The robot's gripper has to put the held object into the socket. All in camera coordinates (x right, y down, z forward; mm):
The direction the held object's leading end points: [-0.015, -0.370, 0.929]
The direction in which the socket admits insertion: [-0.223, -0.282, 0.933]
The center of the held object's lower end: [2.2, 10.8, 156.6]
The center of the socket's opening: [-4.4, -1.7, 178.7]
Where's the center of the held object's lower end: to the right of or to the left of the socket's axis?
right
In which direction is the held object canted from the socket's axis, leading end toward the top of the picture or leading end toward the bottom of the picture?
up
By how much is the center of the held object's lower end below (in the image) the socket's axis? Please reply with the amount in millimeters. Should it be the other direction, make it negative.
6
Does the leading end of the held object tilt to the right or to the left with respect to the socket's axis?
right
